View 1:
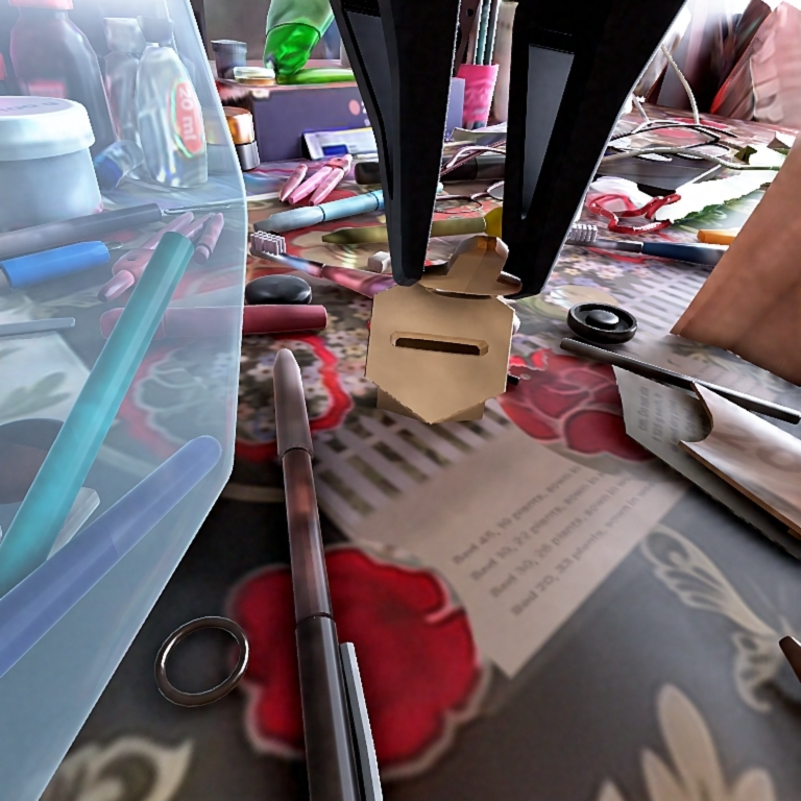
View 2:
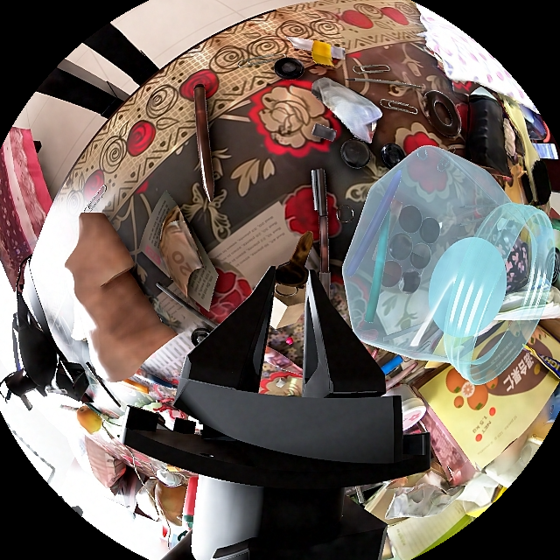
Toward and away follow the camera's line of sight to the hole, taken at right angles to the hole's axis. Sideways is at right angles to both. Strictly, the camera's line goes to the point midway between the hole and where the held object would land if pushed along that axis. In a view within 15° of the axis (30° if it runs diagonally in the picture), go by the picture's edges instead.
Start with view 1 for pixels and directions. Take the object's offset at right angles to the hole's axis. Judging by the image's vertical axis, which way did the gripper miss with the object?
Up
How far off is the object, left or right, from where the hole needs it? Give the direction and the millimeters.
4.7 mm right
